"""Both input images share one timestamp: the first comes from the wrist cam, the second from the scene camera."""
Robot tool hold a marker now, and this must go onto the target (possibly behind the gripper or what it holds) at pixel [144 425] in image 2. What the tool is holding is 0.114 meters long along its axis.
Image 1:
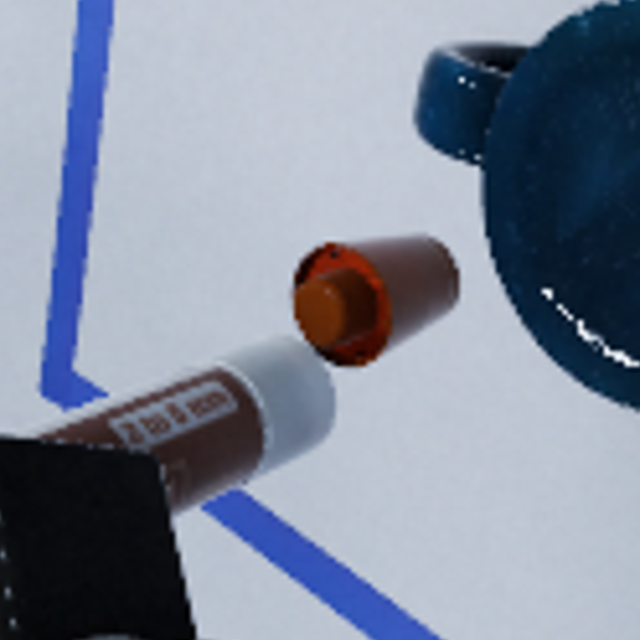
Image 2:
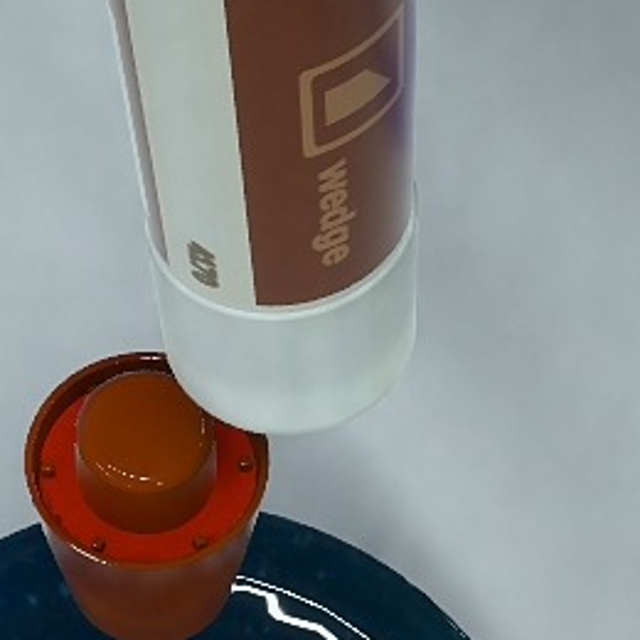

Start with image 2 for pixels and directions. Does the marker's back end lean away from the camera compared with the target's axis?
yes

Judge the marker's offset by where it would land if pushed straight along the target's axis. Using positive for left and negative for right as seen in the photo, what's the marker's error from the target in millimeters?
-10.4 mm

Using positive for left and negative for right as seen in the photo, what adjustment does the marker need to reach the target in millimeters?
+10.4 mm

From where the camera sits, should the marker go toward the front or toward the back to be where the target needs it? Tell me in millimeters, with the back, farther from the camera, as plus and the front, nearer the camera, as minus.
-6.4 mm

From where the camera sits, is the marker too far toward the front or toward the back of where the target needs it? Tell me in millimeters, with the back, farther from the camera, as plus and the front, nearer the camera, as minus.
+6.4 mm

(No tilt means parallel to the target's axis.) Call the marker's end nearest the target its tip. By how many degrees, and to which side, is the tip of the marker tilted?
5° to the right

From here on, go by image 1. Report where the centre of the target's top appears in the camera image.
[316, 315]

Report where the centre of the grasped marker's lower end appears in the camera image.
[286, 394]

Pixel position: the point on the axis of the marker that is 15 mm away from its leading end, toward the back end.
[223, 421]

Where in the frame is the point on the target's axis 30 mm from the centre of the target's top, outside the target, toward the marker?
[166, 366]

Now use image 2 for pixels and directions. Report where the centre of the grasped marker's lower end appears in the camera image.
[288, 330]

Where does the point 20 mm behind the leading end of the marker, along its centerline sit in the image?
[275, 172]

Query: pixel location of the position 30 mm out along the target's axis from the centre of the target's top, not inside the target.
[134, 210]

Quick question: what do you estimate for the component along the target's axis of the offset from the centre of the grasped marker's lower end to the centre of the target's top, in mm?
3.4

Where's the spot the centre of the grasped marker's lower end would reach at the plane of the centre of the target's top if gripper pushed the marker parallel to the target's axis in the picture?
[286, 352]

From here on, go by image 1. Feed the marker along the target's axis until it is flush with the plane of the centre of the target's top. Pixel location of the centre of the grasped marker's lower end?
[301, 388]
